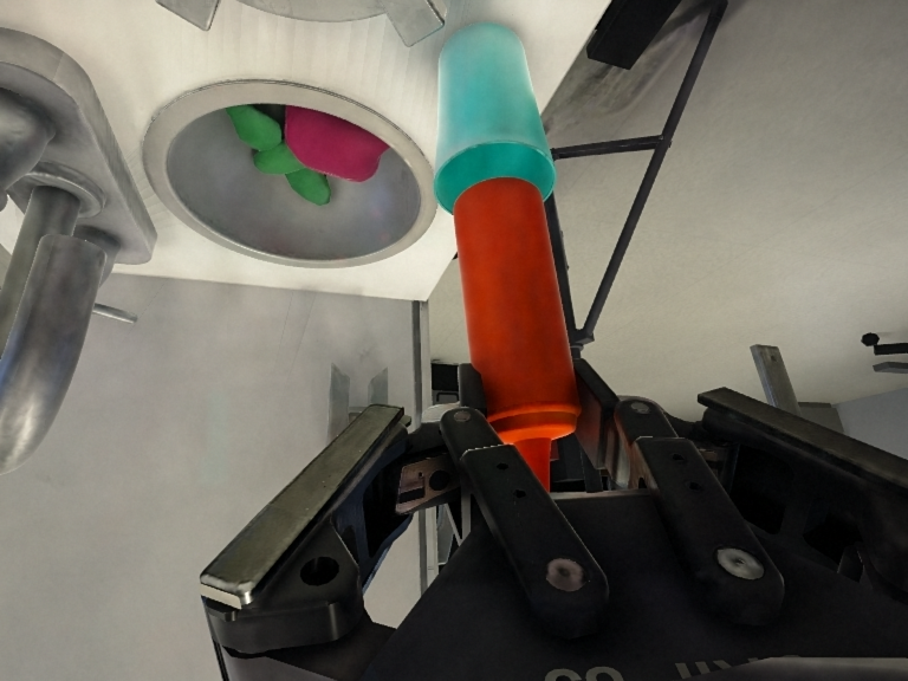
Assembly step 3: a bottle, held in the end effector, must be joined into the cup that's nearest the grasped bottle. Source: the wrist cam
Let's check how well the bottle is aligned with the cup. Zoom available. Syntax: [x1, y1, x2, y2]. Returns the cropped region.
[220, 0, 760, 540]
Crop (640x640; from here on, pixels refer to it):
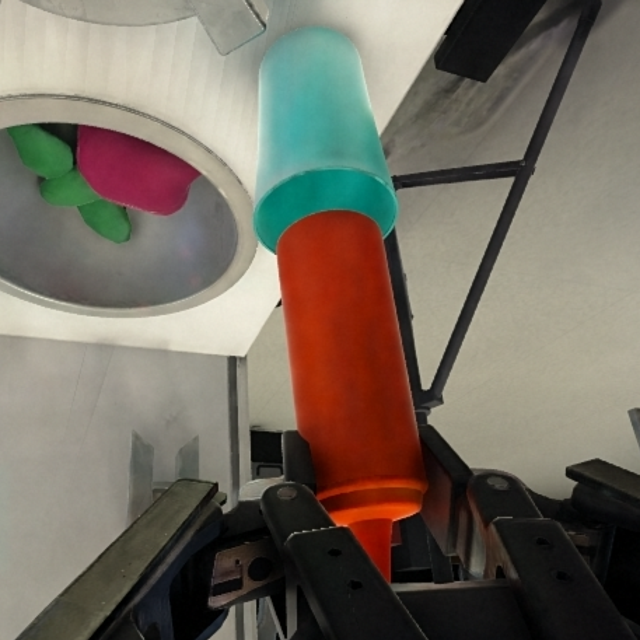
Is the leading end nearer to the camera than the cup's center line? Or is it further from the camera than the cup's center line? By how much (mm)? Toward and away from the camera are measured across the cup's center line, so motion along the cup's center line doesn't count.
4 mm further
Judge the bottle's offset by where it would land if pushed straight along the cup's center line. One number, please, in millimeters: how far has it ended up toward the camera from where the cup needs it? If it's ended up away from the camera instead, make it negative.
-4 mm
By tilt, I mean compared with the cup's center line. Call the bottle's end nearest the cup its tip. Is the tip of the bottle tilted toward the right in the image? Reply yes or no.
no
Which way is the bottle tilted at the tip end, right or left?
Left
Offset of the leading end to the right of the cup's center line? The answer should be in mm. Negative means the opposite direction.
0
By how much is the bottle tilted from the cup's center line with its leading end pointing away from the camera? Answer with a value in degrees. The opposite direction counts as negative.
0
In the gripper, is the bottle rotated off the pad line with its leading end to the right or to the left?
Left
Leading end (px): (328, 243)
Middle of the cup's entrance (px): (325, 221)
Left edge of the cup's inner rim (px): (256, 231)
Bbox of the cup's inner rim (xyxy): [256, 170, 395, 262]
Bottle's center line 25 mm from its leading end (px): (337, 307)
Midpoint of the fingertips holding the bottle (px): (355, 456)
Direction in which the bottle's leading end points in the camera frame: [-0.09, -0.93, 0.37]
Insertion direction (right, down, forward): [-0.05, -0.93, 0.36]
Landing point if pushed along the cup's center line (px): (327, 229)
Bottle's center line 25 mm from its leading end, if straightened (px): (335, 308)
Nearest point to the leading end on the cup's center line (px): (326, 235)
